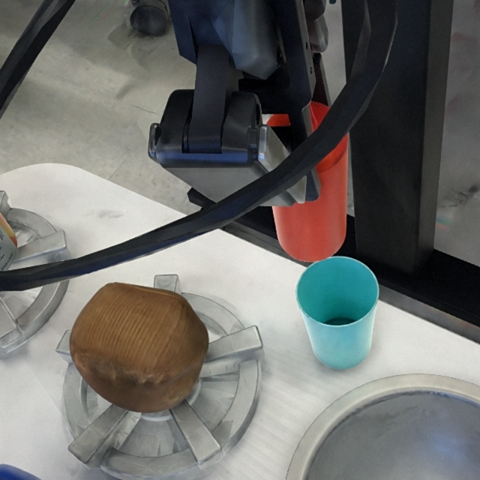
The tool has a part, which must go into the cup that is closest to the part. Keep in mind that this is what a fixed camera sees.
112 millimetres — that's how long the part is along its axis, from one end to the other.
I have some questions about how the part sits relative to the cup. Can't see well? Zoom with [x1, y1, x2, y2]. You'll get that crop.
[160, 130, 410, 380]
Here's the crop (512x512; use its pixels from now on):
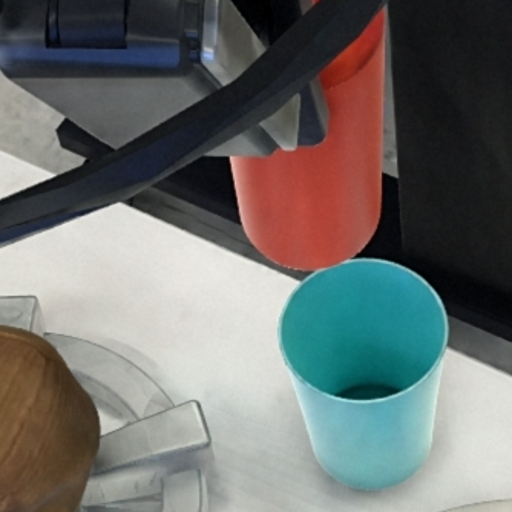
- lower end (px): [310, 209]
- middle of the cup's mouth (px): [362, 328]
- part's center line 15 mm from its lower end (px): [308, 180]
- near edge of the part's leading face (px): [315, 272]
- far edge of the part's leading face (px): [304, 148]
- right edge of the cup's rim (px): [444, 320]
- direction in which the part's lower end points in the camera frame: [0.12, 0.44, 0.89]
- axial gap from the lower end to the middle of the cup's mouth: 75.3 mm
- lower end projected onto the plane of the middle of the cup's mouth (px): [328, 362]
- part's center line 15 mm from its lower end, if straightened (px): [305, 172]
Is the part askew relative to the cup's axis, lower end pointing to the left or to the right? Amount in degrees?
left, 1 degree
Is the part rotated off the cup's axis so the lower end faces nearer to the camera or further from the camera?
further
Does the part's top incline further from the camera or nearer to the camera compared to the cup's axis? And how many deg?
nearer, 9 degrees
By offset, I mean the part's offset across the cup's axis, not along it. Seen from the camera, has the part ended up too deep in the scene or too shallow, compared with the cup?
Too shallow
